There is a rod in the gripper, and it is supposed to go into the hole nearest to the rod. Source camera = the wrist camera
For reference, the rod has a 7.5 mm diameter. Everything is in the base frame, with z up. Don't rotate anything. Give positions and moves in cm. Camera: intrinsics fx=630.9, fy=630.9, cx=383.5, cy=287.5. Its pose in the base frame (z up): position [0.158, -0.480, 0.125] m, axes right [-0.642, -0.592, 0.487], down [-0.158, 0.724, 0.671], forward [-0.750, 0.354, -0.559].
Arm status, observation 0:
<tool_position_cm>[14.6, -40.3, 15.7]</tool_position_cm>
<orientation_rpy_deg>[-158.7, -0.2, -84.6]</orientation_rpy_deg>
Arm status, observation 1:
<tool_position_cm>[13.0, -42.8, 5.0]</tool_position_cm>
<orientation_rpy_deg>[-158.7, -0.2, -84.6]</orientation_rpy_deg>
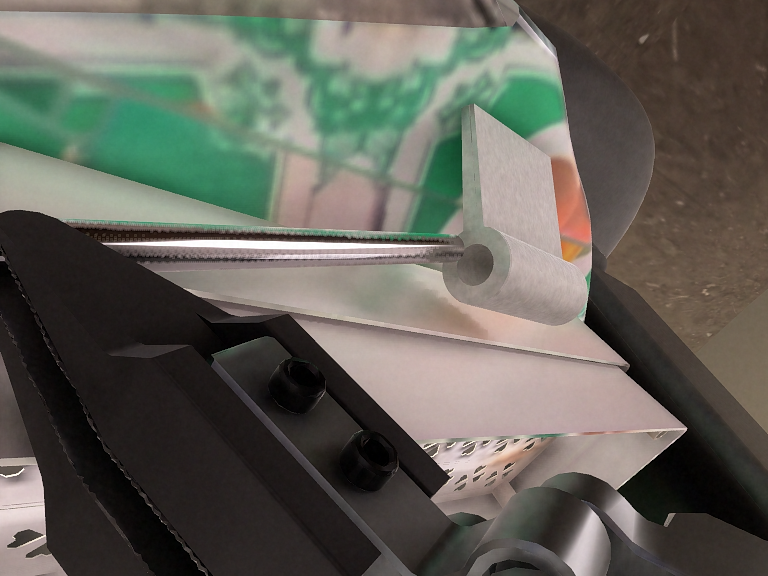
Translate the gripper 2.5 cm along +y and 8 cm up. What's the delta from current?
[0.0, 2.5, 8.0]
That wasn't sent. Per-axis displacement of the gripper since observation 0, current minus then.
[-1.6, -2.5, -10.7]
